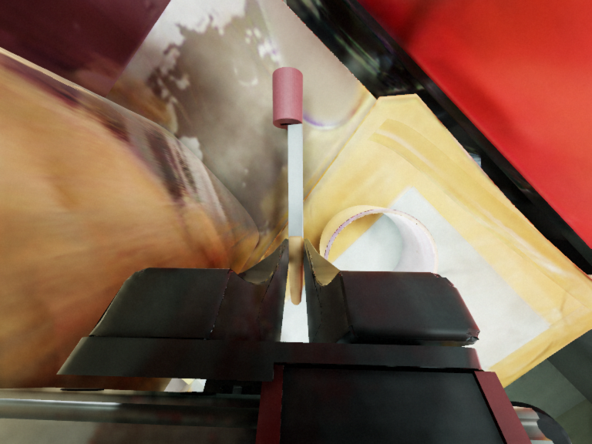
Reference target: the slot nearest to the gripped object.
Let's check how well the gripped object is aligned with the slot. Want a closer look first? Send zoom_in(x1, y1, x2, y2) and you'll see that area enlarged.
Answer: zoom_in(230, 100, 330, 200)
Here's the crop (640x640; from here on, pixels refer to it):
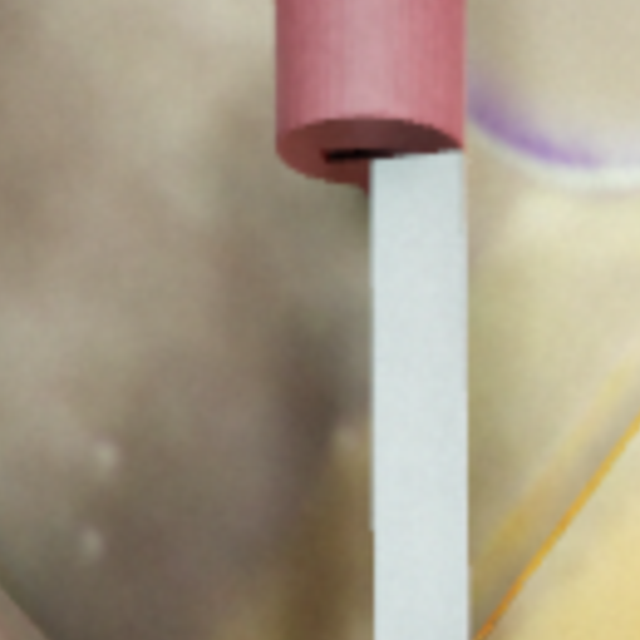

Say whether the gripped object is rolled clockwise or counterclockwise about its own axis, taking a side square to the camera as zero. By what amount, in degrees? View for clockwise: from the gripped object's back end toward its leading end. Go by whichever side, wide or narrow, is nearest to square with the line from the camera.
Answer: Counterclockwise, 10°

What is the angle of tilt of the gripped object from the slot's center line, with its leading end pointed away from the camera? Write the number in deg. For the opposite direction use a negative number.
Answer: 10

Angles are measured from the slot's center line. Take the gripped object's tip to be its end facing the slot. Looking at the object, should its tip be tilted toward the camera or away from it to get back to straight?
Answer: toward

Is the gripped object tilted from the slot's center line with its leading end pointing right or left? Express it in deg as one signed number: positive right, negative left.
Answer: 0

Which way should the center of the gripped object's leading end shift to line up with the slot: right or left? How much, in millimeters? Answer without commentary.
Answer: Left, 6 mm

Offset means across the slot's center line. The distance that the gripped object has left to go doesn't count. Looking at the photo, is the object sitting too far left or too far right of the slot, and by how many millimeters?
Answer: Too far right, 6 mm

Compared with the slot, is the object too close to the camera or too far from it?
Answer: Too close

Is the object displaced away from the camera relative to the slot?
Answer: No
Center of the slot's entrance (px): (370, 154)
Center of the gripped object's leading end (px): (418, 159)
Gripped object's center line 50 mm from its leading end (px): (419, 557)
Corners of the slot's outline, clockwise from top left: (318, 151), (416, 146), (421, 157), (325, 162)
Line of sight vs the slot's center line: 71°
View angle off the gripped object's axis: 61°
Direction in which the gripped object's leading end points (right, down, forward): [0.00, -1.00, 0.03]
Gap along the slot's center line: 2 mm
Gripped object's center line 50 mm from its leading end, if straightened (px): (415, 566)
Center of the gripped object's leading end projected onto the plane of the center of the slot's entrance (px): (418, 140)
